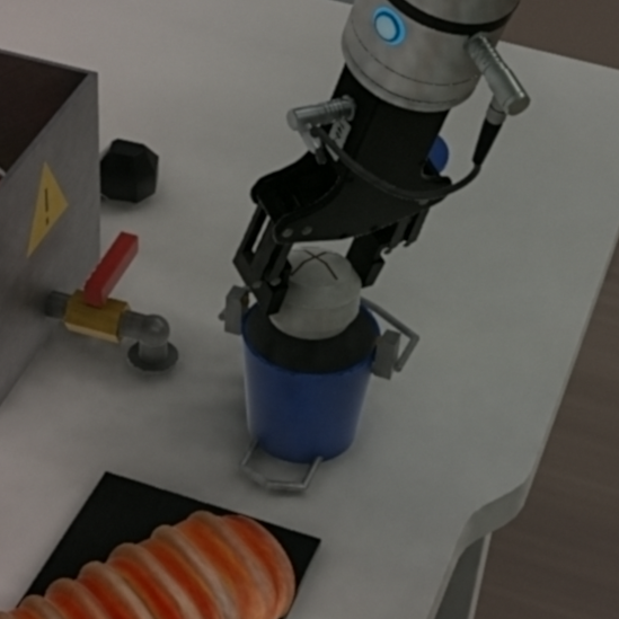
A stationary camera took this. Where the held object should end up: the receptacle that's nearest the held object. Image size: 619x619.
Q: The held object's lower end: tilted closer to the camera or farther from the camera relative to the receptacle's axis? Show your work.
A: If it were straight, the held object would be seen about 50° from end-on
It's seen about 55° from end-on
Its upper end leans 55 - 50 = 5° farther from the camera, so its lower end points closer to the camera
=> closer
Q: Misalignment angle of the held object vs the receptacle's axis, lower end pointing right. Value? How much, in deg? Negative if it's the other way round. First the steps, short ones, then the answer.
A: Lower end at (309, 317)
30 mm back along its center line: (314, 264)
If it were straight, that would be at (313, 267)
The difference has a component of 0.4 px right
At about 2.18 px/mm, that's 0.4 / 2.18 = 0.2 mm
Its upper end leans asin(0.2 / 30) = 0° that way
=> 0
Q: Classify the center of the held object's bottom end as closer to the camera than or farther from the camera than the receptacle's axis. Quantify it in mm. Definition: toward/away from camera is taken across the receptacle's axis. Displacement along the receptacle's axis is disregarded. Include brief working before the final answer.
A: Lower end at (309, 317), receptacle at (311, 330)
Gap along the axis ≈ 5.8 mm
Pushed straight in, it lands at (308, 327)
Its miss has a component of 3.0 px farther from the camera
Scale that way ≈ 1.37 px/mm
Offset = 3.0 / 1.37 = 2.2 mm
=> farther, 2.2 mm
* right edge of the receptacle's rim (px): (377, 336)
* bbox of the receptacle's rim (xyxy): [245, 289, 377, 374]
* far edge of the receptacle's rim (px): (315, 289)
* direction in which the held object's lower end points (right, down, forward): [-0.10, 0.82, 0.57]
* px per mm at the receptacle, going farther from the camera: 1.4
